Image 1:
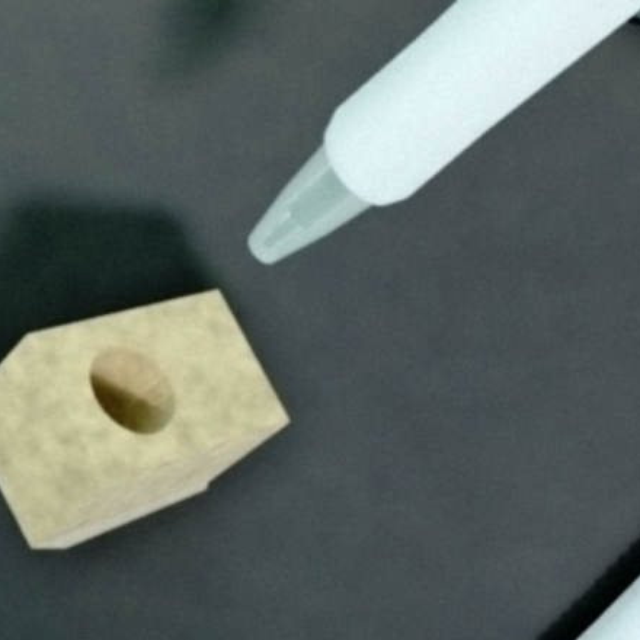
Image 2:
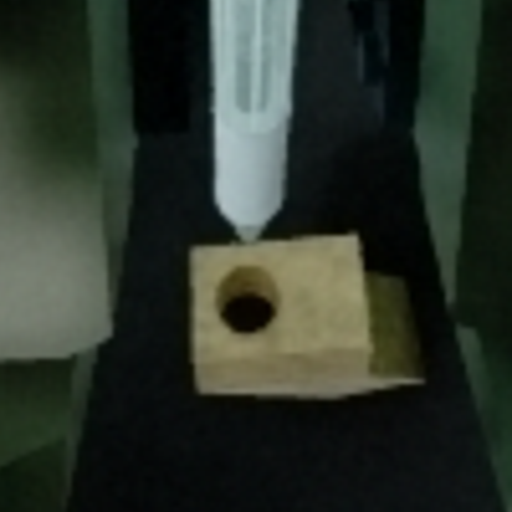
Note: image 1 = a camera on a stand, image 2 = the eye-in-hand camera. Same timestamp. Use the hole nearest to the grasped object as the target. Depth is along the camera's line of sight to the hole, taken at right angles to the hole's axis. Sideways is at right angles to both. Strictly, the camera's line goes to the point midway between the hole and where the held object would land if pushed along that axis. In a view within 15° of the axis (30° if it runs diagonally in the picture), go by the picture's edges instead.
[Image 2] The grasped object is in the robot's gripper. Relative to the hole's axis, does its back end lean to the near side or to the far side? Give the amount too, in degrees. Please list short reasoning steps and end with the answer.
If it were straight, the grasped object would be seen about 21° from end-on
It's seen about 19° from end-on
Its back end leans 21 - 19 = 2° to the near side, so its leading end points to the far side
=> near side, 2 degrees

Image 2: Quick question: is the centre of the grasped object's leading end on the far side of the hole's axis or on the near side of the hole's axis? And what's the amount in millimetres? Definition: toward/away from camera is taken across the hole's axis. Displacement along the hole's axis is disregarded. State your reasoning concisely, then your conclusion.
Image 2: leading end at x=249, y=230, hole at x=247, y=298
Image 1: leading end at x=262, y=247, hole at x=133, y=389
Let g be the gap along the axis, d the offset away from image 2's camera, and s the offset to the right in image 2
s ≈ 0.7 mm
In image 2 it looks 11.6 mm out along the axis: 0.3 g + 0.95 d = 11.6
In image 1 it looks 22.4 mm out along the axis: 0.7 g + 0.25 d + 0.67 s = 22.4
Solving: g = 30.4 mm, d = 2.6 mm
=> far side, 2.6 mm

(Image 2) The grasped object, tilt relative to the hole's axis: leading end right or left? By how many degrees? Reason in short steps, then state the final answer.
Leading end at x=249, y=230
50 mm back along its center line: x=251, y=112
If it were straight, that would be at x=246, y=103
The difference has a component of 5.5 px right
At about 6.49 px/mm, that's 5.5 / 6.49 = 0.8 mm
Its back end leans asin(0.8 / 50) = 1° that way, so its leading end points left
=> left, 1 degree
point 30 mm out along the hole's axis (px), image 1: x=265, y=268
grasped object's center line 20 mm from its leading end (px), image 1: x=381, y=145
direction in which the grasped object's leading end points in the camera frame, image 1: [-0.55, 0.35, 0.76]
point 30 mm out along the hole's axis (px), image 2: x=246, y=244
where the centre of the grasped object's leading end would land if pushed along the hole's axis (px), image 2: x=250, y=286
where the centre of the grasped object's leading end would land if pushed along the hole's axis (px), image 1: x=128, y=373
